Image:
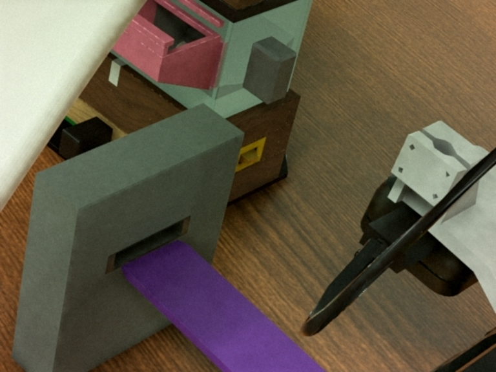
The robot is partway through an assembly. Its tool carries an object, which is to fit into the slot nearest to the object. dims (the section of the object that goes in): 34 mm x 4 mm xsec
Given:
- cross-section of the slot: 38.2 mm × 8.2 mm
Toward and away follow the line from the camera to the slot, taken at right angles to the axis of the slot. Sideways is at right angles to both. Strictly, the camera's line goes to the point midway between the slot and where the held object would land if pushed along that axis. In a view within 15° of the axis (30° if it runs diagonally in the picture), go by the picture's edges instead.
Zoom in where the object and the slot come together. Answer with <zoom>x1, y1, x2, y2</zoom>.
<zoom>30, 92, 310, 372</zoom>
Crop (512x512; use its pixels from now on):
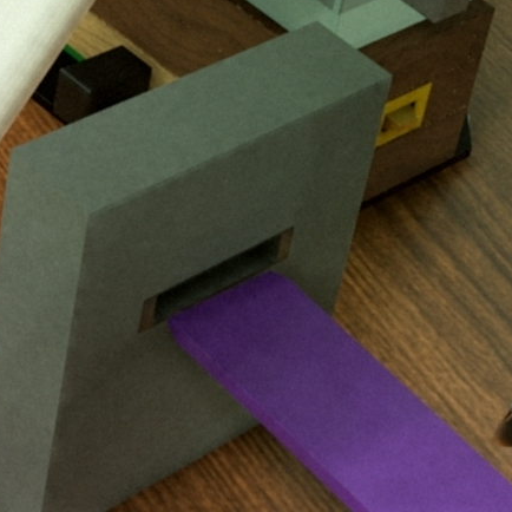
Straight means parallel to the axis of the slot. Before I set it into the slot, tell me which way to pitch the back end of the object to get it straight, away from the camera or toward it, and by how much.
Toward the camera by 4°
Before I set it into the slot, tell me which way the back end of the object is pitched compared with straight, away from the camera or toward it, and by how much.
Away from the camera by 4°
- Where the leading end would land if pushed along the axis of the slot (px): [213, 291]
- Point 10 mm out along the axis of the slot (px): [248, 303]
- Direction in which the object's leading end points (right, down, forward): [-0.69, -0.60, 0.40]
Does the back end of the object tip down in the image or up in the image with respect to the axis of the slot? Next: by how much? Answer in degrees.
Down, 3°
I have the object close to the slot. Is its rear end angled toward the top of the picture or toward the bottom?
Bottom
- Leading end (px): [219, 295]
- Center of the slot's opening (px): [218, 278]
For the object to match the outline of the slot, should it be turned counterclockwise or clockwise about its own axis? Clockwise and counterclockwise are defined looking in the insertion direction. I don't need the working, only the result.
Counterclockwise
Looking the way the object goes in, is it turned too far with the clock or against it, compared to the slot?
With it
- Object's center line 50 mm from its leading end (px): [373, 441]
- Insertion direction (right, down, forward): [-0.71, -0.53, 0.45]
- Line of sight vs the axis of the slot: 61°
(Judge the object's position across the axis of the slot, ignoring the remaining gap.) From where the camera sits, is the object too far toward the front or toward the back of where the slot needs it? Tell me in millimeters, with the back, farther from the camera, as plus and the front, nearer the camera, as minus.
+2.3 mm
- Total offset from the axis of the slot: 3.6 mm
